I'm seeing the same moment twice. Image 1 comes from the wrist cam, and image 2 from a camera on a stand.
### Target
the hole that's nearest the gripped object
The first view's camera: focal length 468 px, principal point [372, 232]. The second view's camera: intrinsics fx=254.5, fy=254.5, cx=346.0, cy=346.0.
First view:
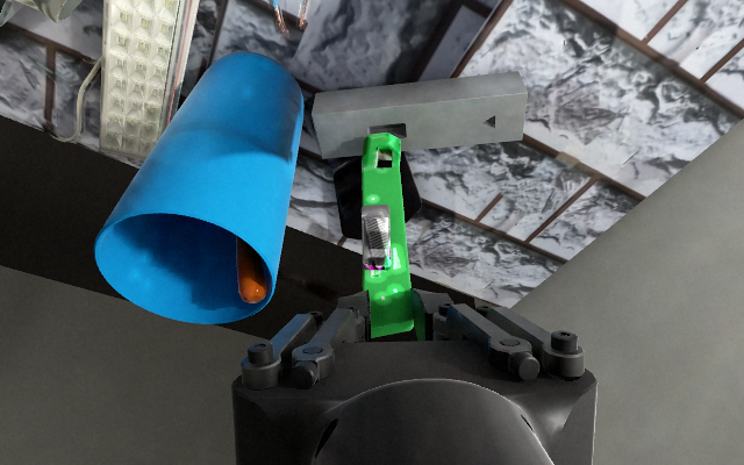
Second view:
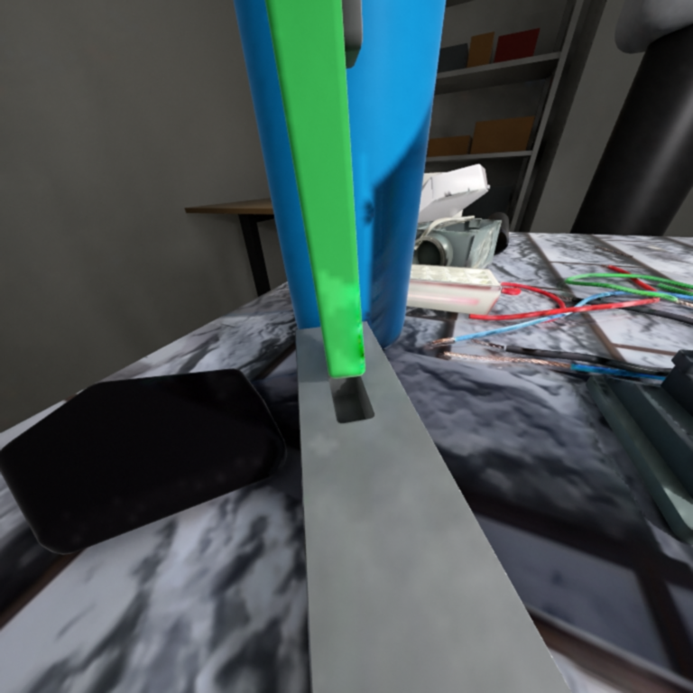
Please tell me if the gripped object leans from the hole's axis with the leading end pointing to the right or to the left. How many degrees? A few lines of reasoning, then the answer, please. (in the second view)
Leading end at [346, 369]
50 mm back along its center line: [327, 204]
If it were straight, that would be at [339, 202]
The difference has a component of 12.2 px to the left
At about 4.25 px/mm, that's 12.2 / 4.25 = 2.9 mm
Its back end leans asin(2.9 / 50) = 3° that way, so its leading end points to the right
Answer: Right, 3 deg
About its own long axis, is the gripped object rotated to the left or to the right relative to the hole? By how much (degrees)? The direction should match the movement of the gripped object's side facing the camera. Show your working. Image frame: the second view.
Across its leading end, its midline runs from [331, 370] to [362, 367]
Matched to the hole, that would run from [331, 372] to [361, 366]
So it's rolled about 6° to the left
Answer: Left, 6 deg
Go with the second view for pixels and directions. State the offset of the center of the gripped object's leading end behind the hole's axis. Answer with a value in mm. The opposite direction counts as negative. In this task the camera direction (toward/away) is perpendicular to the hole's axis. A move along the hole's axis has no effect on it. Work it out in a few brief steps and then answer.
The second view: leading end at [346, 369], hole at [348, 391]
The first view: leading end at [381, 138], hole at [387, 132]
Let g be the gap along the axis, d the offset away from the second view's camera, and s the offset to the right in the second view
s ≈ -0.4 mm
In the second view it looks 7.5 mm out along the axis: 0.73 g + 0.69 d = 7.5
In the first view it looks -3.8 mm across the axis (right is positive): -1.0 d + 0.07 s = -3.8
Solving: g = 6.7 mm, d = 3.8 mm
Answer: 3.8
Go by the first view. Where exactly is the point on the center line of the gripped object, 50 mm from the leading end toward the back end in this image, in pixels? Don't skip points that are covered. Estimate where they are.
[382, 187]
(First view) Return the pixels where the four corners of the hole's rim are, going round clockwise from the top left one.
[366, 126], [405, 122], [406, 137], [369, 141]
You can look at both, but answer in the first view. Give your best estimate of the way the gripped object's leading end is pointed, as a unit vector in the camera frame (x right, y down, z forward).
[0.01, -0.75, 0.67]
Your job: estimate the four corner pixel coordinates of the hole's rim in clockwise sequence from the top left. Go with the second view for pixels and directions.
[326, 370], [356, 365], [376, 417], [337, 424]
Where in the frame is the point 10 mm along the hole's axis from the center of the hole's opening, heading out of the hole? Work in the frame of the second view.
[347, 368]
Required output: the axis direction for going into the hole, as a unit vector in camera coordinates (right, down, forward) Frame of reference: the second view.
[0.03, 0.83, 0.55]
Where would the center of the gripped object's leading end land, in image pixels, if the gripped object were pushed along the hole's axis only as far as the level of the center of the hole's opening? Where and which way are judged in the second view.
[347, 383]
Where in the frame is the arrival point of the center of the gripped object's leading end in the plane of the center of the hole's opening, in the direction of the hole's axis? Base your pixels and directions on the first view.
[381, 132]
